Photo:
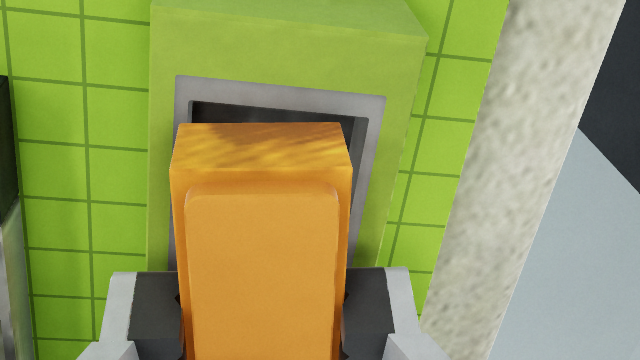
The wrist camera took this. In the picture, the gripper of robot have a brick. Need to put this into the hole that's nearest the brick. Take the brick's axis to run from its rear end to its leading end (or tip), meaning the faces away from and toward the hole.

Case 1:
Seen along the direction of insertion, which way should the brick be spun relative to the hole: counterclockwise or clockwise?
It should be spun clockwise.
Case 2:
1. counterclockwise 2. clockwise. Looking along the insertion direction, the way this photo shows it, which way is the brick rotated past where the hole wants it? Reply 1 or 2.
1
